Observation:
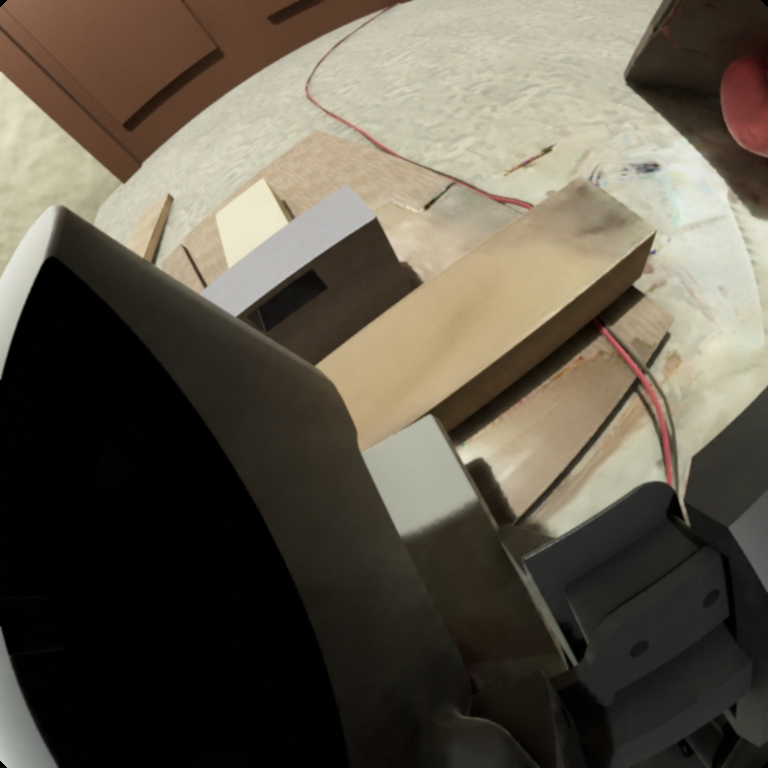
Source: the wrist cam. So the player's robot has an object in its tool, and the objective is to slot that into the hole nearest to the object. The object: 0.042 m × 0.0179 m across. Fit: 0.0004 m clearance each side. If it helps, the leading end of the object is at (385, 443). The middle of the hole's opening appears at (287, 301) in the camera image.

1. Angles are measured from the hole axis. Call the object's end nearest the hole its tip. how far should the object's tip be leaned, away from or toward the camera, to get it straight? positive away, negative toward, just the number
+12°
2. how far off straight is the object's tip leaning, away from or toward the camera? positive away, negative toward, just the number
-12°
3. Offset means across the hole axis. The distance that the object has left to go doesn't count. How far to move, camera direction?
9.5 mm away from the camera.
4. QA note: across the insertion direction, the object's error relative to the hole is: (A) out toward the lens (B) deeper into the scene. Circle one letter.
A
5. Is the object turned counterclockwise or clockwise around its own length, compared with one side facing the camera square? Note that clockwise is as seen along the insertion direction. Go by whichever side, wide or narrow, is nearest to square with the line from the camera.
counterclockwise
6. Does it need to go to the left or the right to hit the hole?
left
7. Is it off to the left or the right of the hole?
right
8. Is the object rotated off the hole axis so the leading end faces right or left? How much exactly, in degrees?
0°
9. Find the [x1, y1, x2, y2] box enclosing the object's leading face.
[329, 412, 438, 470]
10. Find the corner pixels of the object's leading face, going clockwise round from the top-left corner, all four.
(329, 470), (431, 412), (438, 417), (347, 468)
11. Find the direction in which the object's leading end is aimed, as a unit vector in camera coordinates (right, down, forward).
[-0.46, -0.84, 0.28]
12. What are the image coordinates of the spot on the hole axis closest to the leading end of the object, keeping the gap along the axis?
(362, 463)
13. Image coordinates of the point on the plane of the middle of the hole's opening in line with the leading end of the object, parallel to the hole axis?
(301, 280)
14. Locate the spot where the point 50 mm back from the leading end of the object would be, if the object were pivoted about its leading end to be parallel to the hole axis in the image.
(451, 564)
